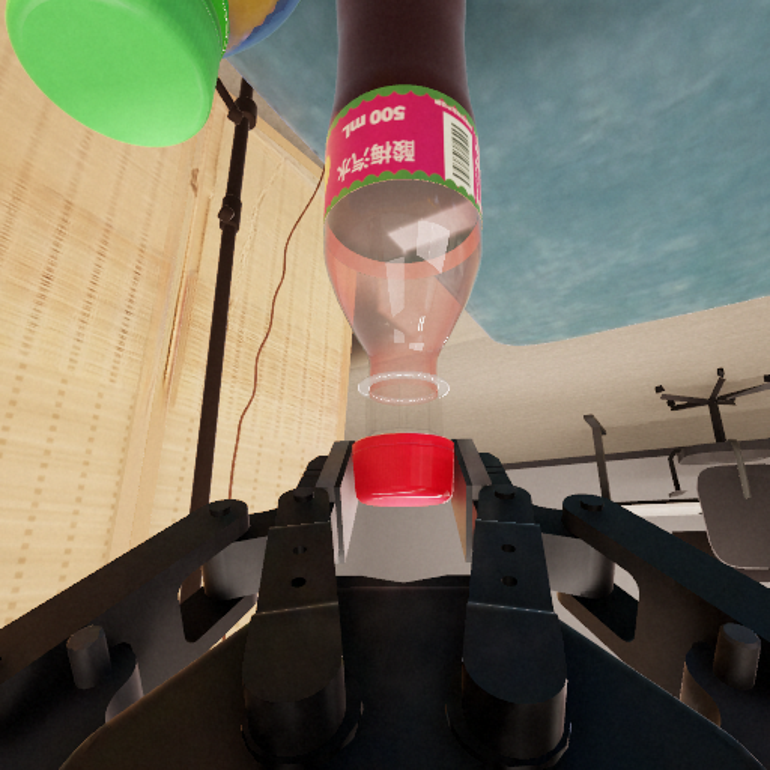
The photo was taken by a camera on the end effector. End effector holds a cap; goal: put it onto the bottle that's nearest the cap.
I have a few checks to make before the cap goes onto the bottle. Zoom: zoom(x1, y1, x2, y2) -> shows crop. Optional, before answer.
zoom(310, 390, 470, 550)
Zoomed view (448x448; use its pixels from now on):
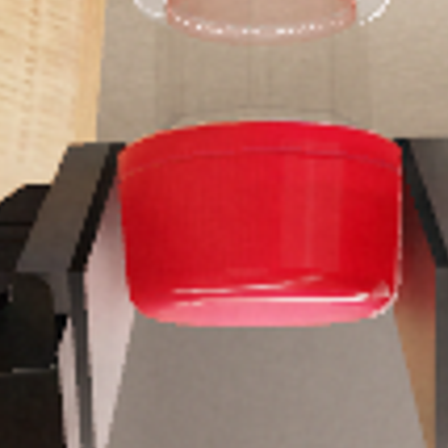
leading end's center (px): [259, 154]
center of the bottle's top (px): [262, 132]
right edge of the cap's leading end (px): [399, 151]
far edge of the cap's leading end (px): [259, 183]
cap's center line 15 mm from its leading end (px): [262, 288]
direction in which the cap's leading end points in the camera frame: [-0.01, -0.94, 0.35]
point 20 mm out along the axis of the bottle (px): [263, 300]
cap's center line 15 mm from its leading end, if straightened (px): [260, 288]
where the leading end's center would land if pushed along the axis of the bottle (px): [259, 113]
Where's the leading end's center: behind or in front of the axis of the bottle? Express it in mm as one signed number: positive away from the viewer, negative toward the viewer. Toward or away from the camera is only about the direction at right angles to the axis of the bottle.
-9.1
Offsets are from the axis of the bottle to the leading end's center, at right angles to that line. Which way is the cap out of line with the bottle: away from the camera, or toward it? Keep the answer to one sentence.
It is out of line toward the camera.
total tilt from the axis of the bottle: 1.0 deg
